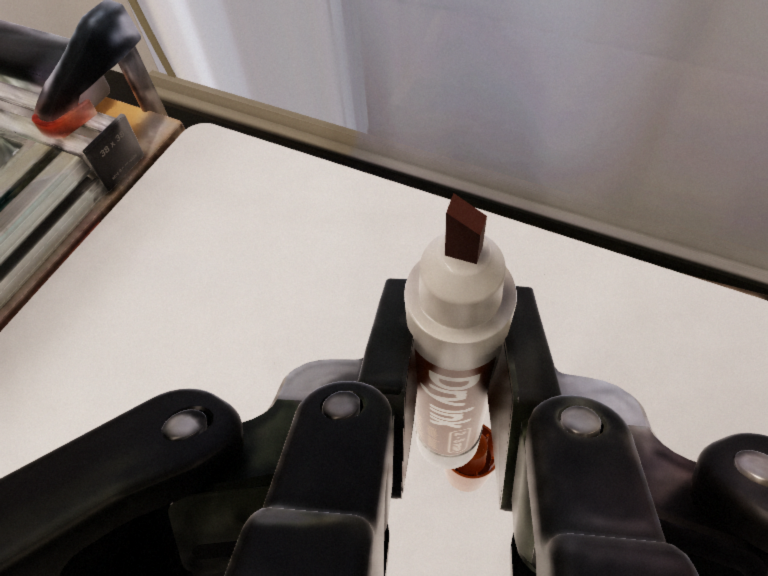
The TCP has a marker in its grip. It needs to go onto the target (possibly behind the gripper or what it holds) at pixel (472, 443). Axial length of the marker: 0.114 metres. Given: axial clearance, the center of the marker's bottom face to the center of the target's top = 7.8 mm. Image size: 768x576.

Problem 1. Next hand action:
Tilt the marker's rear end 5 deg away from the camera, pivoting on its lower end. Move the marker 7.5 mm right and 2.6 mm away from the camera. Then guide it straight on.
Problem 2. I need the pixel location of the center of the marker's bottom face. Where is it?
(447, 437)
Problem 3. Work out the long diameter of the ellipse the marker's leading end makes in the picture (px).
63 px
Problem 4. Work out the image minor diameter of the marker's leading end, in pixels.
61 px
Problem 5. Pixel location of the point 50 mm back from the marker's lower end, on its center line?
(452, 381)
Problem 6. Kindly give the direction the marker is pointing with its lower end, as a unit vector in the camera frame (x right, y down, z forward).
[0.07, 0.46, 0.88]
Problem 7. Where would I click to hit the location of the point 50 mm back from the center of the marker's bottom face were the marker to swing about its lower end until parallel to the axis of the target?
(456, 362)
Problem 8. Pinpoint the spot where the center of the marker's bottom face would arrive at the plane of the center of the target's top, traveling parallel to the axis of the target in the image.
(446, 446)
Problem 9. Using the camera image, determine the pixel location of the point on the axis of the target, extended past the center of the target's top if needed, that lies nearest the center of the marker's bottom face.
(474, 434)
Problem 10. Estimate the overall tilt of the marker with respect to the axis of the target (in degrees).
5 deg
